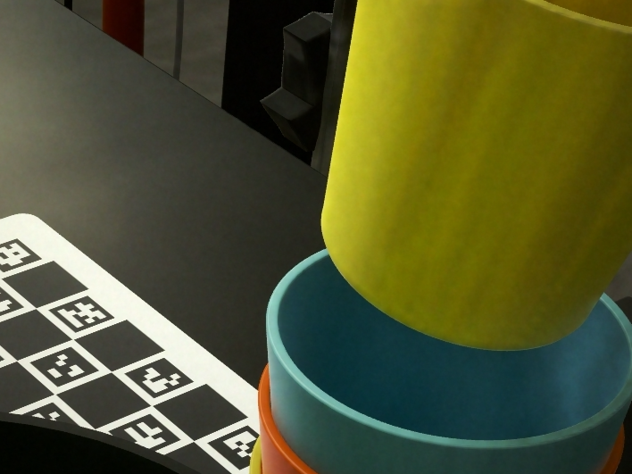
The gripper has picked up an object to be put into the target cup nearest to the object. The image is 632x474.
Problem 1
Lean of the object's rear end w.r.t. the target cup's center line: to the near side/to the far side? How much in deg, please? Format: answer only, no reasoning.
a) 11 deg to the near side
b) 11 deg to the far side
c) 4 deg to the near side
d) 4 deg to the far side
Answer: c

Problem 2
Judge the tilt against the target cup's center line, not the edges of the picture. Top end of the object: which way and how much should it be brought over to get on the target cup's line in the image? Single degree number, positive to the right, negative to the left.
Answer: -10°

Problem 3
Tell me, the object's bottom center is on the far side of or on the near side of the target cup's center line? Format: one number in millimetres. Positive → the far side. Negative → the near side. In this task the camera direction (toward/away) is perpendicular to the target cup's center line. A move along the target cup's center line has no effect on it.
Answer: +2.8

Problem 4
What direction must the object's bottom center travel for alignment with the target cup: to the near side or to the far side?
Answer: near side

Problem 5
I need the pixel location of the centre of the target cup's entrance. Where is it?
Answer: (454, 330)

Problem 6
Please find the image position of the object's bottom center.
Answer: (456, 259)

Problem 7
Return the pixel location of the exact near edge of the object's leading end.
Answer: (440, 345)

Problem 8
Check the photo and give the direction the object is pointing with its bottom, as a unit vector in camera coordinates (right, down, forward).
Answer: [-0.25, 0.76, 0.60]

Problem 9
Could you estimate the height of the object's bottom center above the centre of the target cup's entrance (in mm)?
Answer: 15.4 mm

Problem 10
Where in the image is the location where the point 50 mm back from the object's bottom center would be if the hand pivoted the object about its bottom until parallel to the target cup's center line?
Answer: (490, 37)
